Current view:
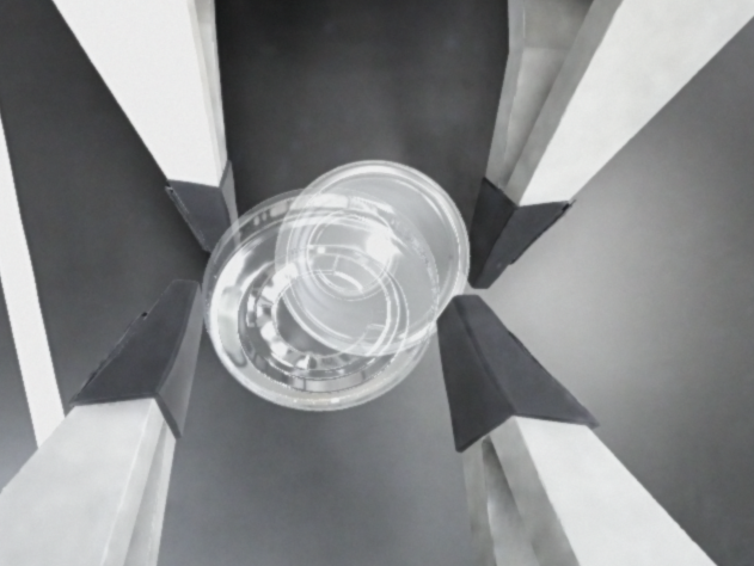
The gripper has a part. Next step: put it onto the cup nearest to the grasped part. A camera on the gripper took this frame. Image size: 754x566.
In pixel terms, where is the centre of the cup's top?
(373, 260)
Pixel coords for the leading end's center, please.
(320, 304)
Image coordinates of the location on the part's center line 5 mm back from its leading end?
(321, 316)
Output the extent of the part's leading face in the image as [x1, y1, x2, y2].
[202, 186, 438, 399]
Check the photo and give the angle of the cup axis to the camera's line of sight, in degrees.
10.8
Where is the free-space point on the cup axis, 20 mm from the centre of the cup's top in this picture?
(392, 266)
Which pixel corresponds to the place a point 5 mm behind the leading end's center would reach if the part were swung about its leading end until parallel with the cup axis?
(322, 307)
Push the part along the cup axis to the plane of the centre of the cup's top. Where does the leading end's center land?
(315, 296)
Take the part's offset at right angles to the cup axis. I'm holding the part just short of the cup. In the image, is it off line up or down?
down
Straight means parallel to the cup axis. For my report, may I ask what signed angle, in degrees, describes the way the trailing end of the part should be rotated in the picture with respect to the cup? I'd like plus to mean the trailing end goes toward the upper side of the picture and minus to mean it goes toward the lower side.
+20.8°
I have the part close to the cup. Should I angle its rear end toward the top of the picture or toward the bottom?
Top
